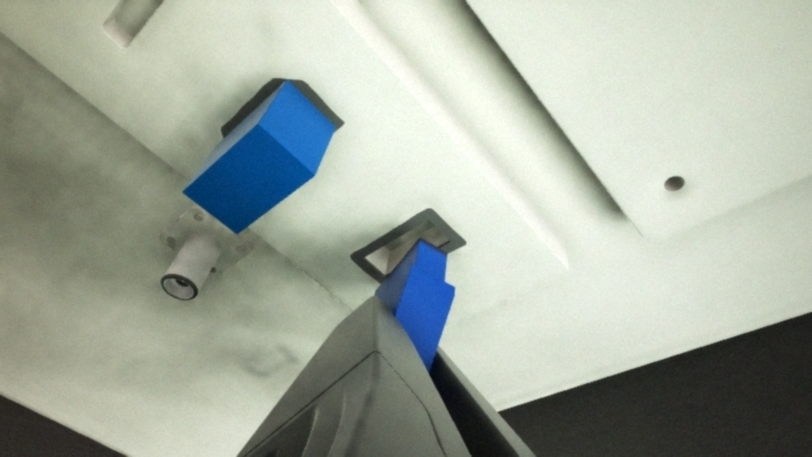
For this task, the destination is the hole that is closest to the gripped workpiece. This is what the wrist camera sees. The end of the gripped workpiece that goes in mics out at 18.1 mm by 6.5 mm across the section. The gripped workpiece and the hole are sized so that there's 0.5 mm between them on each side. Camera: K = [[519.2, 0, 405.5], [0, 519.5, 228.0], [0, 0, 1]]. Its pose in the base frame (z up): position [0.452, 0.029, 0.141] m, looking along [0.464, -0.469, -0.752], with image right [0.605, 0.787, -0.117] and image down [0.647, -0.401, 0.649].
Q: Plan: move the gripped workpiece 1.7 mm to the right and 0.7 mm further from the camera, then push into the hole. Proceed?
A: No. That move goes the wrong way. Tilt the gripped workpiece's back end 4 degrees further from the camera, pivoting on its leading end. Roll it 18 degrees clockwise, as seen from its back end. Shift the gripped workpiece 1.7 mm to the left and 0.7 mm further from the camera. Then push it straight in.
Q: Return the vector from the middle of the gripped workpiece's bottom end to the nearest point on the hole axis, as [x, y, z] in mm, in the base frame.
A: [-0.7, -1.7, 0.0]
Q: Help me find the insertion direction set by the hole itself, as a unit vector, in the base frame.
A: [0.00, 0.00, -1.00]
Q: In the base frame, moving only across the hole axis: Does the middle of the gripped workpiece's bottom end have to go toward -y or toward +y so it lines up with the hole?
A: -y
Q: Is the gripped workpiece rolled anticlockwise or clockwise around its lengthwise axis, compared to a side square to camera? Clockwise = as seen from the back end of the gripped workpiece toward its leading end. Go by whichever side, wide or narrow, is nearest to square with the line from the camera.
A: Clockwise
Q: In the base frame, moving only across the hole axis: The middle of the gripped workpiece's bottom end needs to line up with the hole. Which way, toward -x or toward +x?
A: -x
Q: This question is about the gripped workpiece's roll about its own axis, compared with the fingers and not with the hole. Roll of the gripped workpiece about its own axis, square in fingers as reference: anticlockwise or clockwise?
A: Anticlockwise
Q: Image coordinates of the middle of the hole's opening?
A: (405, 250)
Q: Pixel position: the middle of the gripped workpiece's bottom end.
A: (410, 272)
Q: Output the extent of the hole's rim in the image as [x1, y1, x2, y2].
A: [362, 219, 451, 277]
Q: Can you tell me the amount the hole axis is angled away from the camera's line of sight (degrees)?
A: 44 degrees
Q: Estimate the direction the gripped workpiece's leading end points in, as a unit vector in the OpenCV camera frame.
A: [0.13, -0.60, 0.79]
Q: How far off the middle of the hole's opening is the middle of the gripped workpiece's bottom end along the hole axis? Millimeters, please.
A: 7.0 mm
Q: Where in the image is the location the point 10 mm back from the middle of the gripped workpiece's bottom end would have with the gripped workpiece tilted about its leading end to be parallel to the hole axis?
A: (404, 310)
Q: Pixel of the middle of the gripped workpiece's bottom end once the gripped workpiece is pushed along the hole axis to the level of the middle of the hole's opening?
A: (413, 249)
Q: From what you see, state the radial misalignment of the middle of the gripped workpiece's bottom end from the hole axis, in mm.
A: 1.8 mm
